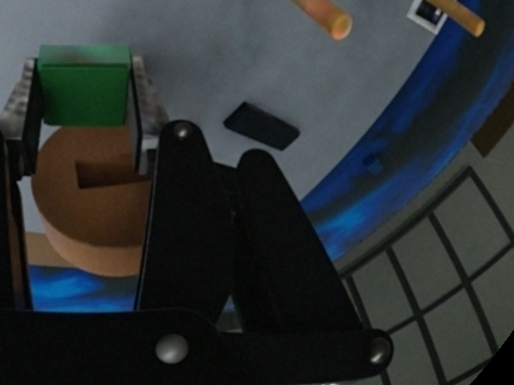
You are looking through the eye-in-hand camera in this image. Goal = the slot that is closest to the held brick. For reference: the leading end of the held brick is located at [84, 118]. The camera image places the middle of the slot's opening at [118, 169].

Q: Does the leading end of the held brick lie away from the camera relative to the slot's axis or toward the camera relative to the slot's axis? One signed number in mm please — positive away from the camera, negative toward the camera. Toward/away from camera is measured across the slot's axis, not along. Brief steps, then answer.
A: Leading end at [84, 118], slot at [118, 169]
Gap along the axis ≈ 23.5 mm
Pushed straight in, it lands at [88, 154]
Its miss has a component of 17.4 px away from the camera
Scale that way ≈ 1.83 px/mm
Offset = 17.4 / 1.83 = 9.5 mm
Answer: 9.5
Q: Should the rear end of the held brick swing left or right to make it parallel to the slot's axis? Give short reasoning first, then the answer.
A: Leading end at [84, 118]
30 mm back along its center line: [84, 59]
If it were straight, that would be at [77, 58]
The difference has a component of 6.6 px right
At about 2.9 px/mm, that's 6.6 / 2.9 = 2.3 mm
Its rear end leans asin(2.3 / 30) = 4° that way, so its leading end points left
Answer: left
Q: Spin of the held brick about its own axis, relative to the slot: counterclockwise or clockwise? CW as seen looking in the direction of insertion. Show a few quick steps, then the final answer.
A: Across its leading end, its midline runs from [44, 117] to [124, 118]
Matched to the slot, that would run from [44, 120] to [124, 115]
So it's rolled about 6° clockwise
Answer: clockwise
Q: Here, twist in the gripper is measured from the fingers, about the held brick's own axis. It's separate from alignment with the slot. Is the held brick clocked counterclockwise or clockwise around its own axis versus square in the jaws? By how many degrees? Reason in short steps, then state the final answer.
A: Across its leading end, its midline runs from [44, 117] to [124, 118]
Square in the fingers, that would run from [44, 117] to [124, 117]
So it's rolled about 1° clockwise
Answer: clockwise, 1 degree
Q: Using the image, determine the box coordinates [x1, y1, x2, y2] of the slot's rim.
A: [74, 149, 163, 189]
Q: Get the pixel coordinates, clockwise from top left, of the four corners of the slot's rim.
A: [74, 159], [156, 149], [163, 178], [76, 189]
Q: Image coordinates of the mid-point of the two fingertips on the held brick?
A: [84, 79]
